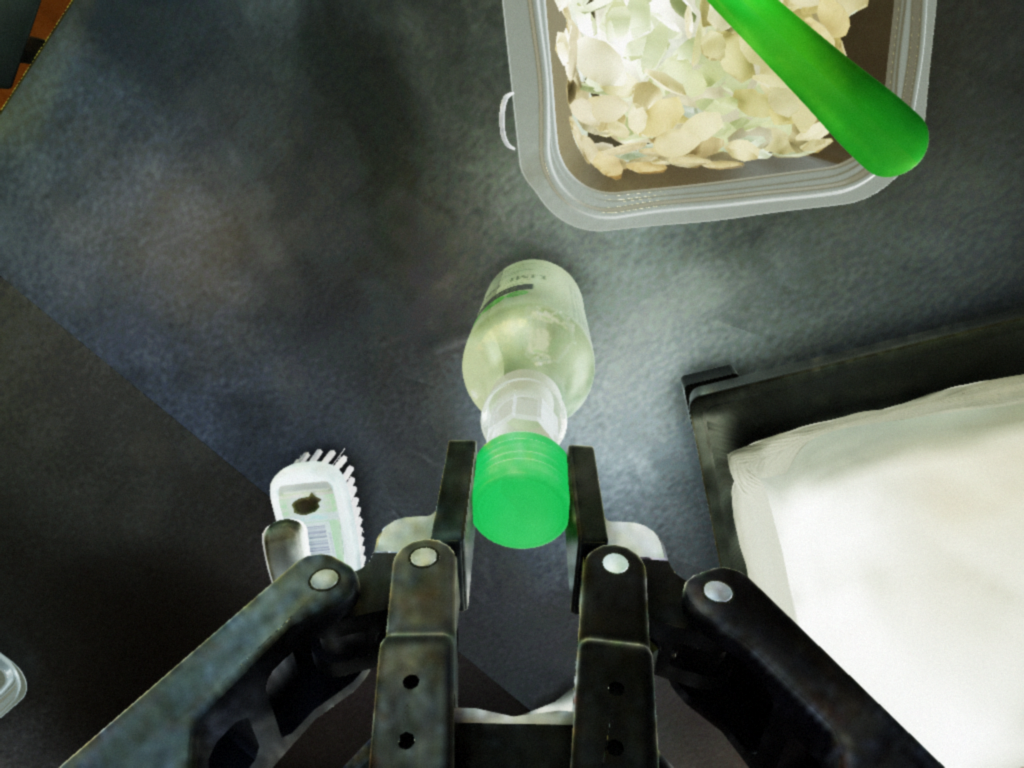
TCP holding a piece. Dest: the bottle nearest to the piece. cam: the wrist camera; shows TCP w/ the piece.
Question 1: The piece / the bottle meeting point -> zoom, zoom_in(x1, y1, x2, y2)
zoom_in(430, 410, 590, 570)
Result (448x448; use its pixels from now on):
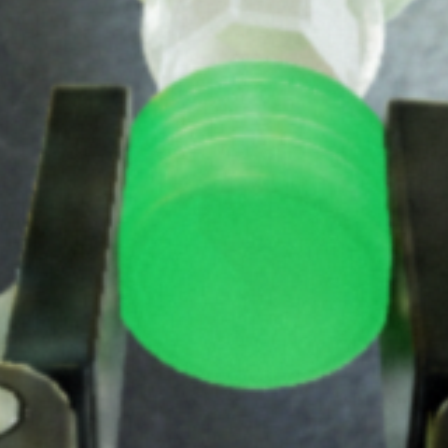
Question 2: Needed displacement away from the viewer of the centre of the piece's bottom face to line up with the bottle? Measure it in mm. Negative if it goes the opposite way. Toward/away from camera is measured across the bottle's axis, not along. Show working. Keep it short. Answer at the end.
Leading end at [259, 160], bottle at [256, 103]
Gap along the axis ≈ 4.9 mm
Pushed straight on, it lands at [261, 137]
Its miss has a component of 33.1 px away from the viewer
Scale that way ≈ 9.42 px/mm
Offset = 33.1 / 9.42 = 3.5 mm
=> -3.5
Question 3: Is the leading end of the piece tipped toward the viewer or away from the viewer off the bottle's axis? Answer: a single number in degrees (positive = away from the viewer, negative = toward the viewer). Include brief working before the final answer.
Leading end at [259, 160]
10 mm back along its center line: [255, 229]
If it were straight, that would be at [255, 213]
The difference has a component of 17.1 px away from the viewer
At about 9.94 px/mm, that's 17.1 / 9.94 = 1.7 mm
Its back end leans asin(1.7 / 10) = 10° that way, so its leading end points toward the viewer
=> -10
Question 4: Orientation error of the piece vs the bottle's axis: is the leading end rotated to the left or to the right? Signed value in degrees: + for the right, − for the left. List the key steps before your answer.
Leading end at [259, 160]
10 mm back along its center line: [255, 229]
If it were straight, that would be at [255, 213]
The difference has a component of 1.6 px to the right
At about 11.25 px/mm, that's 1.6 / 11.25 = 0.1 mm
Its back end leans asin(0.1 / 10) = 1° that way, so its leading end points to the left
=> -1
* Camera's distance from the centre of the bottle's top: 18.0 cm
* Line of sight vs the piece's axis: 37°
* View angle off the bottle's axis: 26°
